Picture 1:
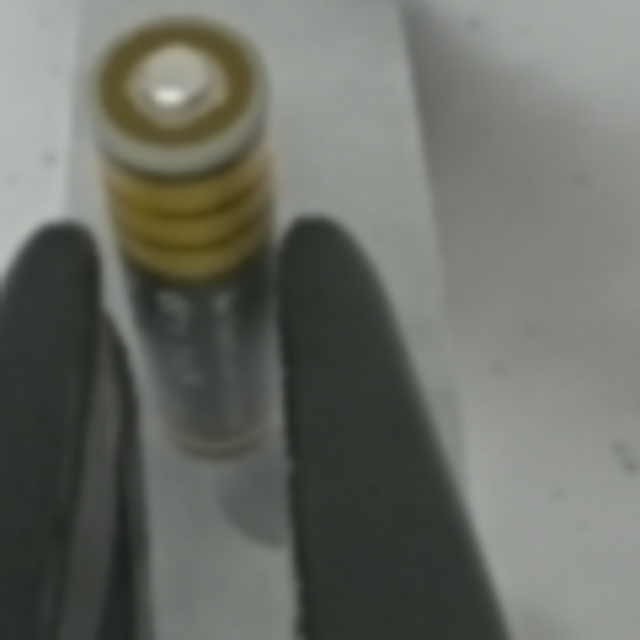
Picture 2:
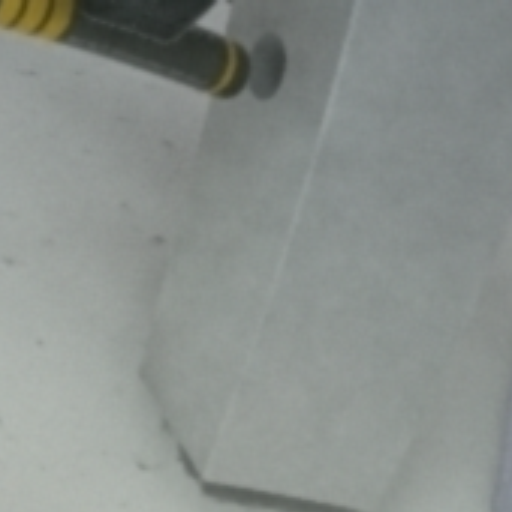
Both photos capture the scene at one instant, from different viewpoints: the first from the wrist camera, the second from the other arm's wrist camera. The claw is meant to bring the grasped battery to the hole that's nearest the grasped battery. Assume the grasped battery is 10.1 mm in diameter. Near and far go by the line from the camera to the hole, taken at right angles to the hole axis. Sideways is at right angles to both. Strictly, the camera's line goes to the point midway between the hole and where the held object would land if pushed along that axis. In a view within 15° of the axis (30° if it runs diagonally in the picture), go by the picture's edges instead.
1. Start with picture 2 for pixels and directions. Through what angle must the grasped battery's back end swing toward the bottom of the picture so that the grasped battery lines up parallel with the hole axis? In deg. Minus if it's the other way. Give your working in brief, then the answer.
Leading end at (233, 72)
30 mm back along its center line: (56, 9)
If it were straight, that would be at (32, 27)
The difference has a component of 21.6 px toward the top of the picture
At about 6.47 px/mm, that's 21.6 / 6.47 = 3.3 mm
Its back end leans asin(3.3 / 30) = 6° that way, so its leading end points toward the bottom of the picture
Final answer: 6
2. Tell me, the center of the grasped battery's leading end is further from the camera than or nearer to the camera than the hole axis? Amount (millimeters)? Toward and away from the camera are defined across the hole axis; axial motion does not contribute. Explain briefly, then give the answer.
Picture 2: leading end at (233, 72), hole at (266, 66)
Picture 1: leading end at (218, 409), hole at (283, 486)
Let g be the gap along the axis, d the offset away from picture 2's camera, and s the offset downward in picture 2
s ≈ 2.6 mm
In picture 2 it looks 4.5 mm out along the axis: 0.89 g + 0.45 d = 4.5
In picture 1 it looks -7.3 mm across the axis (right is positive): 0.88 d - 0.48 s = -7.3
Solving: g = 8.5 mm, d = -6.9 mm
Final answer: 6.9 mm nearer
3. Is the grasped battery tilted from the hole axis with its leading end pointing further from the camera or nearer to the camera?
Further
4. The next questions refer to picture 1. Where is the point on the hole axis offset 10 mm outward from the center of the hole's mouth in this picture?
(310, 427)
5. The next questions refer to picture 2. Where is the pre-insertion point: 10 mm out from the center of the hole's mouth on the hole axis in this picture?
(207, 49)
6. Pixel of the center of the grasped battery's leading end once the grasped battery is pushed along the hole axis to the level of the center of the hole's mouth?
(284, 87)
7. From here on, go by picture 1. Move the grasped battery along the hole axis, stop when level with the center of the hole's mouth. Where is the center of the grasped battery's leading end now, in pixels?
(201, 461)
